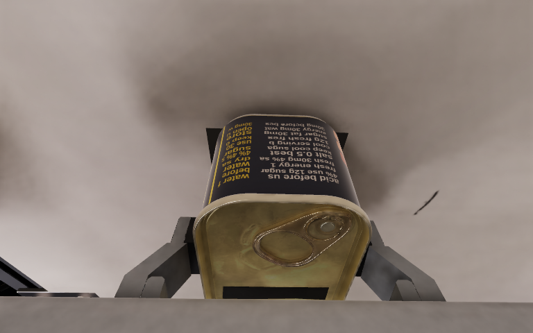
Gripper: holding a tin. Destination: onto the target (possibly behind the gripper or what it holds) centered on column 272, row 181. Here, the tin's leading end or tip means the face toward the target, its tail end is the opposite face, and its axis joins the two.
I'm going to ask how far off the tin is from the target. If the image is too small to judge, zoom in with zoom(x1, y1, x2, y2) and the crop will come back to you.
zoom(120, 73, 380, 333)
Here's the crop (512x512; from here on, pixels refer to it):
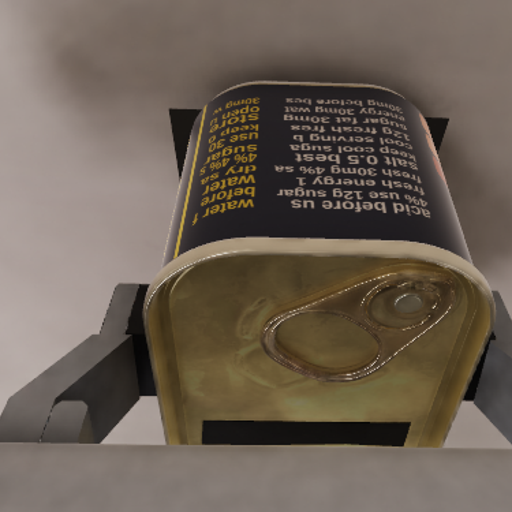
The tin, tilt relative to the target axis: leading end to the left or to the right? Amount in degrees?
1° left
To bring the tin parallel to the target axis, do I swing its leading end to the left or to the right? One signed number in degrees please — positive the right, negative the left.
1
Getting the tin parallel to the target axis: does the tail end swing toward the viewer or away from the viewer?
Away
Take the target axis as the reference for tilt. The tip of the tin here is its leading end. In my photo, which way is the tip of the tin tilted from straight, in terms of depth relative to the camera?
Away from the camera
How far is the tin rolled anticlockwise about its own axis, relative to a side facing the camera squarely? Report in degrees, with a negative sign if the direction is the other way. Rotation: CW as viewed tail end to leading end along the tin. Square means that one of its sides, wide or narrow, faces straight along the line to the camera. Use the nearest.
-4
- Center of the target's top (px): (300, 213)
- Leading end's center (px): (302, 237)
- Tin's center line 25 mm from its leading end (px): (304, 319)
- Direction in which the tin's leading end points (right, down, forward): [0.00, -0.66, 0.75]
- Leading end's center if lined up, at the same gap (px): (300, 235)
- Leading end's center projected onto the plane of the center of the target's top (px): (301, 215)
